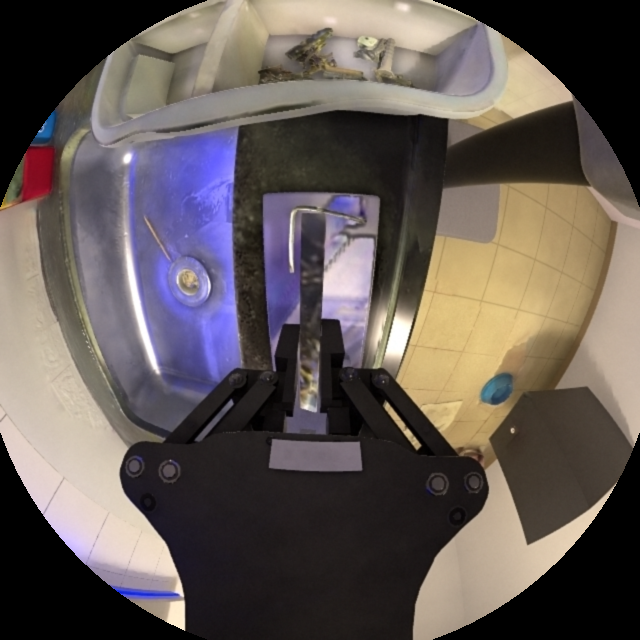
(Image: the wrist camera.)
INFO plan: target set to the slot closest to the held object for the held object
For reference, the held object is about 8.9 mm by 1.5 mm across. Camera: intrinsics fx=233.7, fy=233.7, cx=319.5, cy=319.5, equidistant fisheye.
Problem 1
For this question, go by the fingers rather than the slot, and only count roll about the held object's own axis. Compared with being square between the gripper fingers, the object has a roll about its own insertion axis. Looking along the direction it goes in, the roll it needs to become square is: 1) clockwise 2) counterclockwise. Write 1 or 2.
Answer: 2

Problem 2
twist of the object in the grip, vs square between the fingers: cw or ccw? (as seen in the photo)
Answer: cw

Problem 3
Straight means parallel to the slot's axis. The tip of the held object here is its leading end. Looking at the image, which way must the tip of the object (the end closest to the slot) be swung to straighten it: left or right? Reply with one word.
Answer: right

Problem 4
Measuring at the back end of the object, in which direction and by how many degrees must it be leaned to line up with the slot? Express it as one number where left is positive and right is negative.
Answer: +2.3°

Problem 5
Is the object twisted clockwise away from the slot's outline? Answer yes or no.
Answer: Yes

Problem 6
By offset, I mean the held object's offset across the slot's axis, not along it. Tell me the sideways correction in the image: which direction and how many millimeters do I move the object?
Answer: Left, 1.3 mm

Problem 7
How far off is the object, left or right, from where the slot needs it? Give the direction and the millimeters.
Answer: 1.3 mm right

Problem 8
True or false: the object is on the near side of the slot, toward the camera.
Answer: True

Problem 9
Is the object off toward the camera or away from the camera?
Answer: toward the camera
